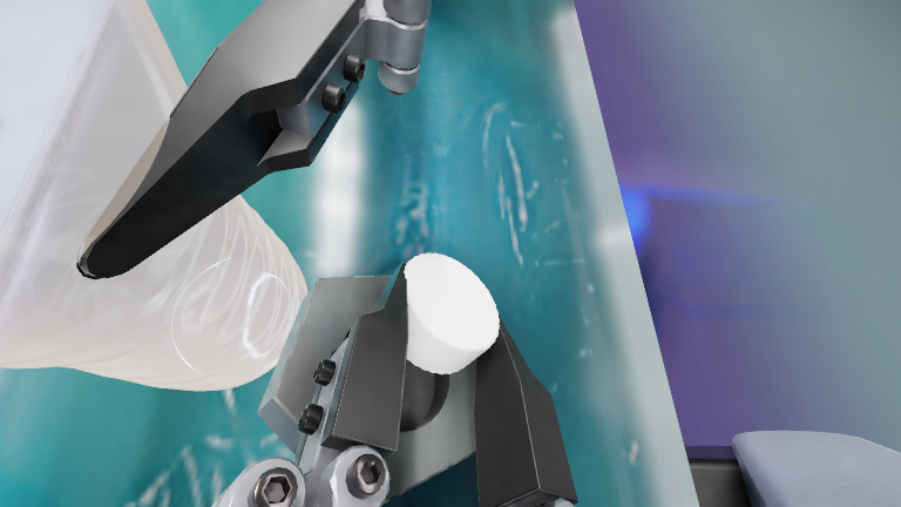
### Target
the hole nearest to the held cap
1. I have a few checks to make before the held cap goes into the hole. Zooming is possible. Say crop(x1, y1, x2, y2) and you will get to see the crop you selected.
crop(270, 220, 540, 490)
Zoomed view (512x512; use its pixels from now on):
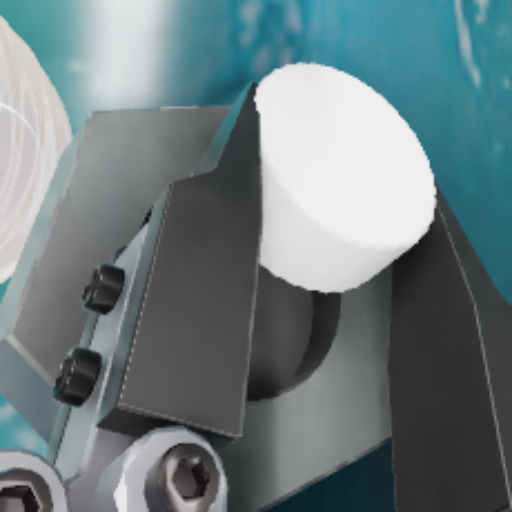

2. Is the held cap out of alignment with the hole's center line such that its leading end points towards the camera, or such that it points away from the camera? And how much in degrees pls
towards, 5.3°

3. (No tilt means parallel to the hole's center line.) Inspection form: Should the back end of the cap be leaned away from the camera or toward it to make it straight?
The back end should be leaned 5.3° toward the camera.

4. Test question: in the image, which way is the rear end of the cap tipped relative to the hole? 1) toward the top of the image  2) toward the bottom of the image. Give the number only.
1

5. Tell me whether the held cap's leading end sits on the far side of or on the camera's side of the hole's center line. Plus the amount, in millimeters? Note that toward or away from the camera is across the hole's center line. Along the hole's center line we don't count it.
far side, 13.0 mm

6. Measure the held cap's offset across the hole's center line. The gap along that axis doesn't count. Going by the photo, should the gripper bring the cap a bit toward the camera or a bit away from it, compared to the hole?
A bit toward the camera, 13.0 mm.

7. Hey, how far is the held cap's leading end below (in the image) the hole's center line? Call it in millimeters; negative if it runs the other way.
-5.6

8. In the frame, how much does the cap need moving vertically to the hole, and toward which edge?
5.6 mm, toward the bottom edge

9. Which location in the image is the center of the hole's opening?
[246, 273]

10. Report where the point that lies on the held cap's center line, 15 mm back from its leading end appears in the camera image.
[352, 146]

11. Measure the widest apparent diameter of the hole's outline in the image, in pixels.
238 px

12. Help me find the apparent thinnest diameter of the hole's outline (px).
200 px

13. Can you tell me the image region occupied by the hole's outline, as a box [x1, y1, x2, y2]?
[134, 167, 340, 400]

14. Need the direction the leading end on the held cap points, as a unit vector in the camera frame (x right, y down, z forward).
[-0.57, 0.62, 0.53]

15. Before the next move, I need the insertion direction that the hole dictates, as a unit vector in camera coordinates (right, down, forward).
[-0.58, 0.52, 0.62]

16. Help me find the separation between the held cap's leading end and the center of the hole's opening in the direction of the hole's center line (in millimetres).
8.4 mm

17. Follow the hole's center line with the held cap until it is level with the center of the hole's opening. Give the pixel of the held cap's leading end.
[278, 212]
